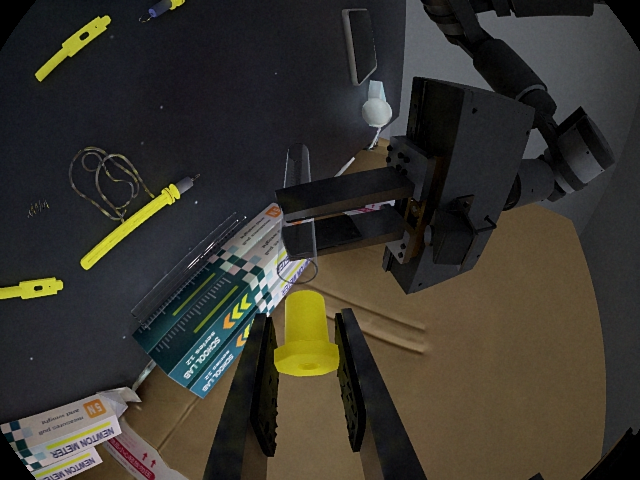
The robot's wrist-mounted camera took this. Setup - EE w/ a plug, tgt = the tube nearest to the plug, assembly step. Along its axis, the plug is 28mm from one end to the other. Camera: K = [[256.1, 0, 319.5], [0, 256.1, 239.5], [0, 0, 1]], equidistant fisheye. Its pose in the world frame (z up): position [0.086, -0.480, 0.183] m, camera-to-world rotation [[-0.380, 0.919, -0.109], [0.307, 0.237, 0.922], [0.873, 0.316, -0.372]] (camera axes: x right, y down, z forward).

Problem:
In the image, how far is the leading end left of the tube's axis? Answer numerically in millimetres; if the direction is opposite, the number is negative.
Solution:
-2.9
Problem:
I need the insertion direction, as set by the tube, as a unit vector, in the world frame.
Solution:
[-0.66, 0.52, -0.55]
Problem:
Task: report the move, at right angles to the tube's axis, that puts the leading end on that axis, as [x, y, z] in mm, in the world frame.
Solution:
[1.2, -1.1, -2.4]
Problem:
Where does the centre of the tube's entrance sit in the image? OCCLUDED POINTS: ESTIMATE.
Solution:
(297, 271)
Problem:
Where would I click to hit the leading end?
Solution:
(304, 301)
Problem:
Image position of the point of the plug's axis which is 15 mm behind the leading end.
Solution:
(306, 333)
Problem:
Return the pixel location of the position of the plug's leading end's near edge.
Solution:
(304, 289)
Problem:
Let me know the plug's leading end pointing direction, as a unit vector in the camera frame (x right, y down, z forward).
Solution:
[-0.08, -0.68, 0.73]
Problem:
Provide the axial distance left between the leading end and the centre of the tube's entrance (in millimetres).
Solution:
16.4
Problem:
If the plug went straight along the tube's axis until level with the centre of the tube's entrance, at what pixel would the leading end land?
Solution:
(303, 271)
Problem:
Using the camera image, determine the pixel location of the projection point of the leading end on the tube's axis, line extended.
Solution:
(297, 301)
